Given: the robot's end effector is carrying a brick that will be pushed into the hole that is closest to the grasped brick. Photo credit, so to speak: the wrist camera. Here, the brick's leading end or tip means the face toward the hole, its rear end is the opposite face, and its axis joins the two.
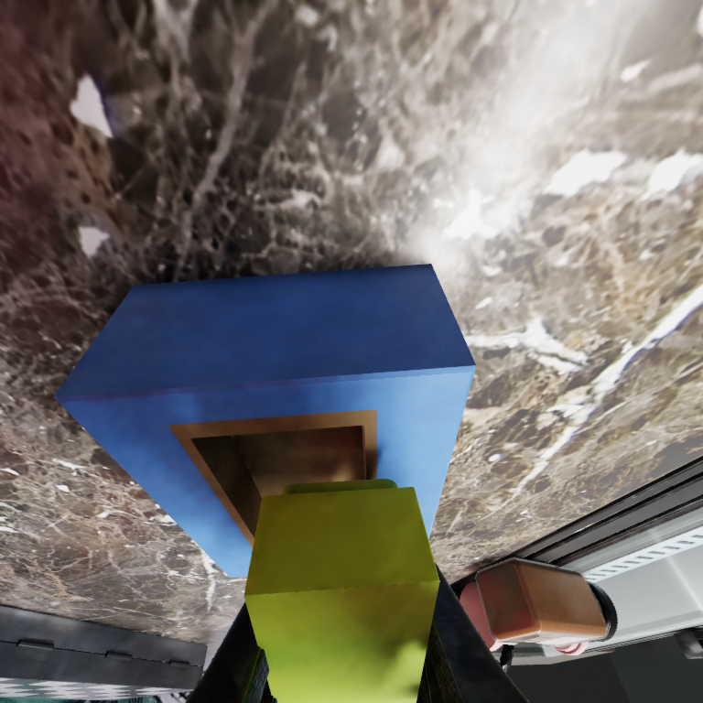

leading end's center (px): (341, 559)
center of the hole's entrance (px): (301, 503)
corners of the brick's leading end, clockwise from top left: (278, 483), (398, 476), (387, 614), (299, 621)
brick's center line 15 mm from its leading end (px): (344, 626)
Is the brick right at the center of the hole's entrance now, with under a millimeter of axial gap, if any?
no
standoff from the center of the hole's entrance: 12.8 mm
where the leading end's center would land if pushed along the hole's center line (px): (340, 509)
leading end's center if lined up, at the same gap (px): (298, 554)
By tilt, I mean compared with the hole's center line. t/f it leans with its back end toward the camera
true
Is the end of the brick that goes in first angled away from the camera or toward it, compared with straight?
away
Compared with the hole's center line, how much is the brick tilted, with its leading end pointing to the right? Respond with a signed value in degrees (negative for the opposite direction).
0
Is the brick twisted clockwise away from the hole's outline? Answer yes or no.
Yes
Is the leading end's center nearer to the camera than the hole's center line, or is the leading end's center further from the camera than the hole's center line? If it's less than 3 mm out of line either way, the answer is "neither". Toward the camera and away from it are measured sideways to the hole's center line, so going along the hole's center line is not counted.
further
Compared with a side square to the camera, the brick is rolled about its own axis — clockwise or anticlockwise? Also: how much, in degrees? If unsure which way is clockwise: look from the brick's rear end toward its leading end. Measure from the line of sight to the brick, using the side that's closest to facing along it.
0°
